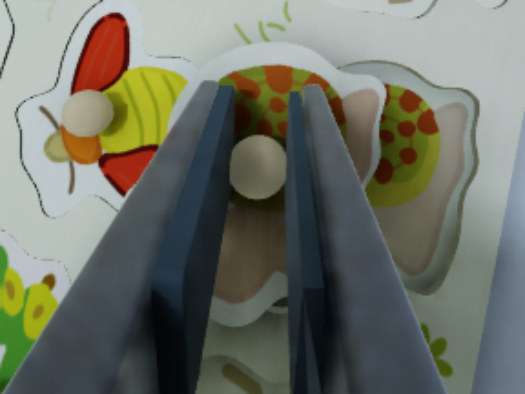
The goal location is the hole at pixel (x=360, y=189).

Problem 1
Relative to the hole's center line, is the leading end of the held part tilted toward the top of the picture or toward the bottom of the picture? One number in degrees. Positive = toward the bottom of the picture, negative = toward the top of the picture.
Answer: -7
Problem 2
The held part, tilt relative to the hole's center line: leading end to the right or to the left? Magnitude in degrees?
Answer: 9° left
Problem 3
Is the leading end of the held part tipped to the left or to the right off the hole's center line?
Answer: Left
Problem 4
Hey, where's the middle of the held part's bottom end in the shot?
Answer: [251, 186]
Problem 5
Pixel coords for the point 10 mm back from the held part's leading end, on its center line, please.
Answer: [249, 197]
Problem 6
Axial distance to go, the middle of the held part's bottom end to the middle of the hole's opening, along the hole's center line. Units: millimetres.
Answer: Hard to tell from nearly end-on: roughly 5 to 16 mm. A look from the side would settle it.
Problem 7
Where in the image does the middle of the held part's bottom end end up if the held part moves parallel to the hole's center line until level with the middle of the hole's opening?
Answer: [260, 181]
